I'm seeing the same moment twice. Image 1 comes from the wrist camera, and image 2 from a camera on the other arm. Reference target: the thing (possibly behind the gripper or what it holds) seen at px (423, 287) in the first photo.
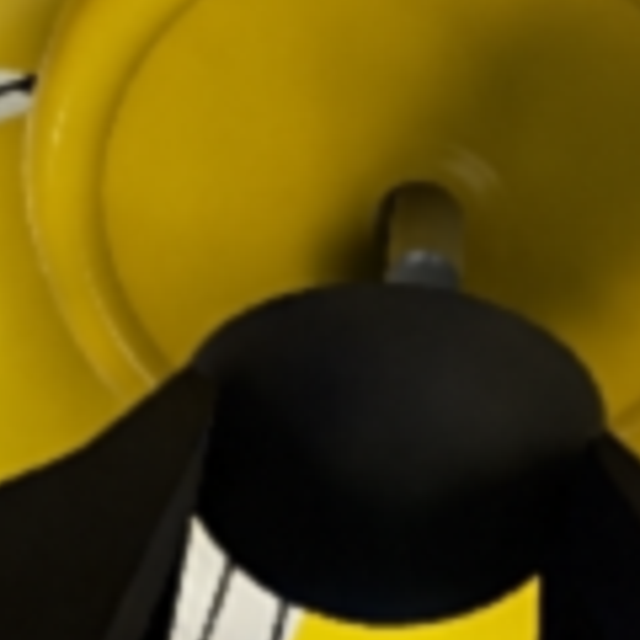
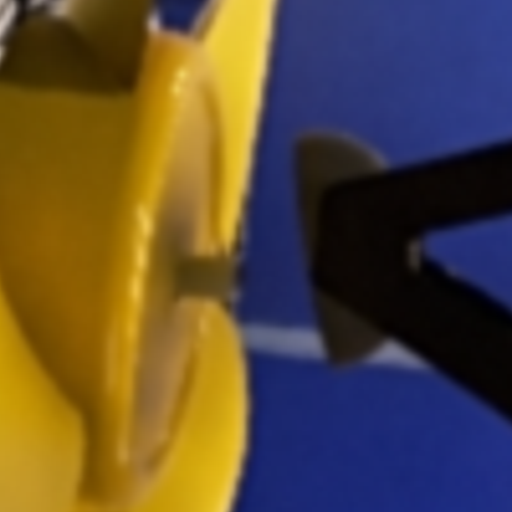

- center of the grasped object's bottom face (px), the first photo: x=392, y=420
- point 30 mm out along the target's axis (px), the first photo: x=404, y=511
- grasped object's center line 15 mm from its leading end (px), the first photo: x=375, y=577
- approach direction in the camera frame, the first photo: [-0.01, -0.39, 0.92]
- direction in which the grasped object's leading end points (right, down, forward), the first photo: [0.03, -0.64, 0.77]
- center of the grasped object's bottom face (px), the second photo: x=319, y=251
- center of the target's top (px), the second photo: x=240, y=281
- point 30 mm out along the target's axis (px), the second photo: x=427, y=302
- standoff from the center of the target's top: 12 mm
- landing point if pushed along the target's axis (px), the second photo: x=246, y=243
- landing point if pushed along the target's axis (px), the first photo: x=400, y=338
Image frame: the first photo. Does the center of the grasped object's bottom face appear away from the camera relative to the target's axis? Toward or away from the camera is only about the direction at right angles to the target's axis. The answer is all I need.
yes
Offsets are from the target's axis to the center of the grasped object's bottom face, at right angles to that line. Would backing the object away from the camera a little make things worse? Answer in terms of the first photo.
Yes
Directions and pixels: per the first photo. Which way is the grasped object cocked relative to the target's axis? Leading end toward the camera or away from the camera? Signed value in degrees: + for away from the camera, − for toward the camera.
-17
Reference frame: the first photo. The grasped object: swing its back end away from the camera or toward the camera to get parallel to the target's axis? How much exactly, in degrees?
toward, 17 degrees
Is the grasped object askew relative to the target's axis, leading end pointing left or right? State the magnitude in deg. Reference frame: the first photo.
right, 1 degree
